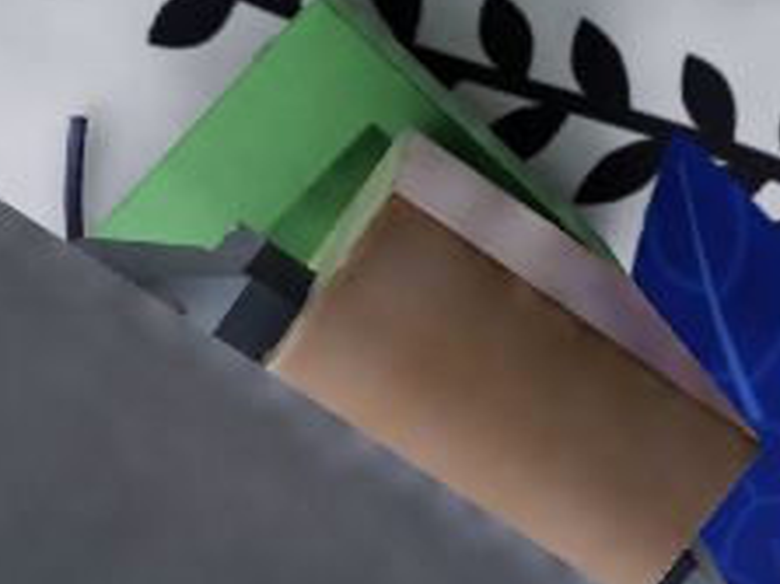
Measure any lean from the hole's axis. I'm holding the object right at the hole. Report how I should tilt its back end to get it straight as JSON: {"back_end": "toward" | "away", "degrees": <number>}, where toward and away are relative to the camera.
{"back_end": "away", "degrees": 5}
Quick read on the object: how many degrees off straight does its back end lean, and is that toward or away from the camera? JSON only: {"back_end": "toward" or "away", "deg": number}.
{"back_end": "toward", "deg": 5}
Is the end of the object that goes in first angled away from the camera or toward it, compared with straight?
away
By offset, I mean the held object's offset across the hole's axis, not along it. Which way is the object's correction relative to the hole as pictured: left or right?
Left
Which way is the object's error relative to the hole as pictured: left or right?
Right
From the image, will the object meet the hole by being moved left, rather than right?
Yes
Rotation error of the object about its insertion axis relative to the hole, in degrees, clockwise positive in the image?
-9
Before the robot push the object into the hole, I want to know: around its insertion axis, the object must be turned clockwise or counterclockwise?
Clockwise
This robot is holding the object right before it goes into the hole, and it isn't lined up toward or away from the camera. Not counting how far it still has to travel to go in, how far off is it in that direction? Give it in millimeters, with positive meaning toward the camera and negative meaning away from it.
+4 mm
